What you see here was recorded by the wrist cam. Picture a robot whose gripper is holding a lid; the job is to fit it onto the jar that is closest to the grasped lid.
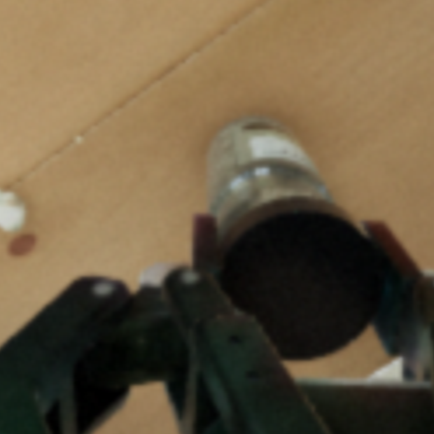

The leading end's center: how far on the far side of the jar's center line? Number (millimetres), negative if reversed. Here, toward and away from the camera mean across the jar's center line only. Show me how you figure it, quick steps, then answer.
Leading end at (293, 270), jar at (278, 249)
Gap along the axis ≈ 3.2 mm
Pushed straight on, it lands at (292, 265)
Its miss has a component of 19.0 px away from the camera
Scale that way ≈ 3.3 px/mm
Offset = 19.0 / 3.3 = 5.8 mm
Answer: +5.8

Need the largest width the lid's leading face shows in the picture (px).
161 px

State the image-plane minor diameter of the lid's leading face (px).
143 px

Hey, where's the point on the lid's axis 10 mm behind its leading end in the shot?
(299, 289)

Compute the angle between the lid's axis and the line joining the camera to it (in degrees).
29 deg

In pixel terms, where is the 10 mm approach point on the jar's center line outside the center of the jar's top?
(283, 266)

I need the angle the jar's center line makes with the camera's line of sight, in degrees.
26 deg

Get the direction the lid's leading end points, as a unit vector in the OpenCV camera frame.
[-0.01, -0.31, 0.95]
